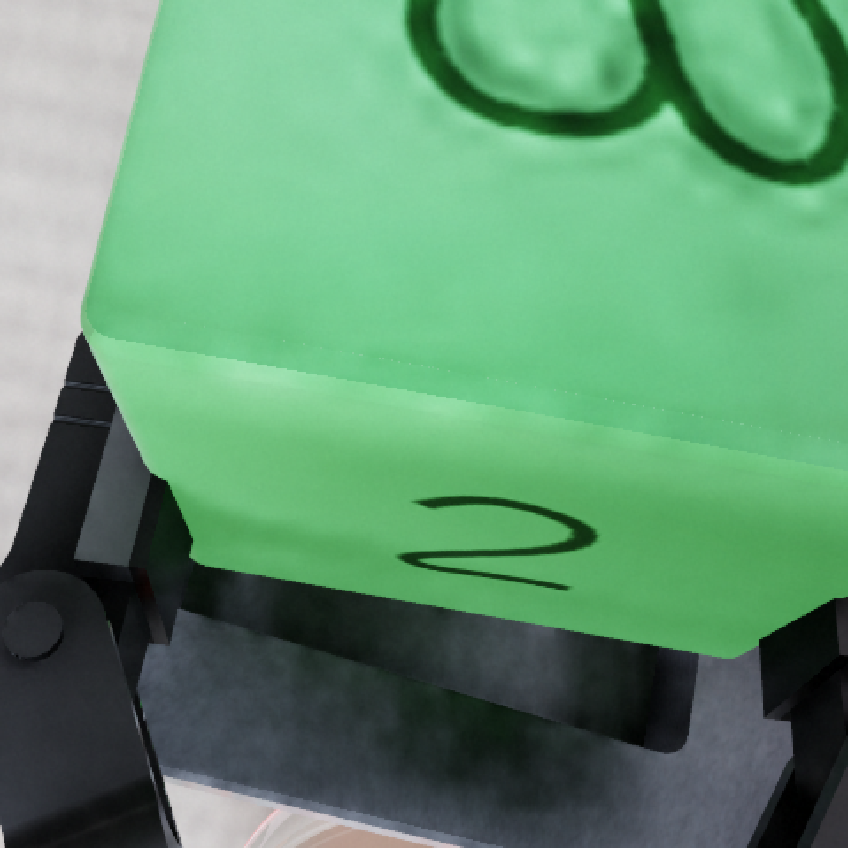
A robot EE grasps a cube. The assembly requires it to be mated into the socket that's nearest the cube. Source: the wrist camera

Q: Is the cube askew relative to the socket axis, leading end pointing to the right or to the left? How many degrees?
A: 0°
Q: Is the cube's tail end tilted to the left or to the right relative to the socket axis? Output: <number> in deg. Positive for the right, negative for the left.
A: 0
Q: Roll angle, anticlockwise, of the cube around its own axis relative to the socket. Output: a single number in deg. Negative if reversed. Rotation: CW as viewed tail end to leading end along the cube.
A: 6
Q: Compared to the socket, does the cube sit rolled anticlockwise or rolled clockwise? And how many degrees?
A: 6° anticlockwise
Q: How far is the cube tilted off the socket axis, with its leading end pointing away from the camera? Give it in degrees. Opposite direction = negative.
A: -1
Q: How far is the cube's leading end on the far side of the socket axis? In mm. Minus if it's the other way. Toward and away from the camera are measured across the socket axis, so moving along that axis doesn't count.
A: 5.0
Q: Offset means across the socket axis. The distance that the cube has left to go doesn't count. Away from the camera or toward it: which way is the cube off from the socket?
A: away
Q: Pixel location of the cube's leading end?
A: [489, 352]
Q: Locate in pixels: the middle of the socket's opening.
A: [472, 418]
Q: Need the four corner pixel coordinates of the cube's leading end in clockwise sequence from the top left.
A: [276, 94], [743, 158], [742, 659], [177, 591]
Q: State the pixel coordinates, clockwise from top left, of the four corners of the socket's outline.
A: [295, 140], [752, 247], [685, 754], [138, 624]
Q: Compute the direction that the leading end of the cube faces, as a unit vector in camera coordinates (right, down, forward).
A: [-0.09, 0.40, 0.91]
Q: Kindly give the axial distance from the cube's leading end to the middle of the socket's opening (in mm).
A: 13.3
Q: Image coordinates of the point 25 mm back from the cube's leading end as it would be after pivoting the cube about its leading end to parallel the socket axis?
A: [513, 269]
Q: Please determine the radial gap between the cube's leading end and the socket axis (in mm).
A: 5.0
